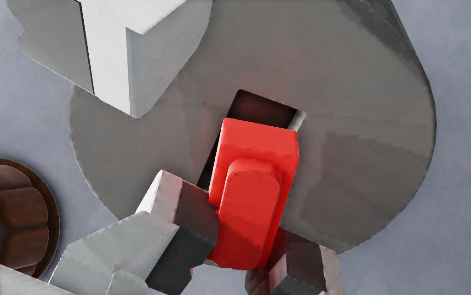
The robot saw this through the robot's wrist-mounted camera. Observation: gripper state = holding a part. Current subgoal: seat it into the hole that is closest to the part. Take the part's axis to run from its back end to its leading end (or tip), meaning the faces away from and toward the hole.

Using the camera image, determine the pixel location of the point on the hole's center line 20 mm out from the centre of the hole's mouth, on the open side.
(242, 210)
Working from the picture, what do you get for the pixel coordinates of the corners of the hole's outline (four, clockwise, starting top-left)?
(238, 88), (307, 113), (254, 207), (194, 188)
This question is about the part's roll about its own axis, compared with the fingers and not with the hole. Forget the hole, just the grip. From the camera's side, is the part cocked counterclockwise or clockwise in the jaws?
counterclockwise
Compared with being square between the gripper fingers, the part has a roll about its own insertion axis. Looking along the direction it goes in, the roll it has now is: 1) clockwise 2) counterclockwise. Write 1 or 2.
2
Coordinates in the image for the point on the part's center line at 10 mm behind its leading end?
(244, 211)
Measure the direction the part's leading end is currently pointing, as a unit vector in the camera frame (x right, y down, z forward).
[0.05, -0.53, 0.84]
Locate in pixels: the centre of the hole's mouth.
(247, 153)
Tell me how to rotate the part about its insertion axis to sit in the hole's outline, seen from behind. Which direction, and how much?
Clockwise, 10 degrees
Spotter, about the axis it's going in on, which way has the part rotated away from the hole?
Counterclockwise
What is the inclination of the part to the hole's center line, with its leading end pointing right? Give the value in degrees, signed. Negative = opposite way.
-1
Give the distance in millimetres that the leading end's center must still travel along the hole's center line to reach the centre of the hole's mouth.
10.4 mm
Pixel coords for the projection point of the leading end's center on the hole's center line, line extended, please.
(245, 181)
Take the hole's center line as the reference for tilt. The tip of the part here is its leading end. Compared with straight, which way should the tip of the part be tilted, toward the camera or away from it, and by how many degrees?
Toward the camera, 5°
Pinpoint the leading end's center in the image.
(246, 183)
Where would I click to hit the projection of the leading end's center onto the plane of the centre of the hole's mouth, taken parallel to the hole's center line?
(248, 155)
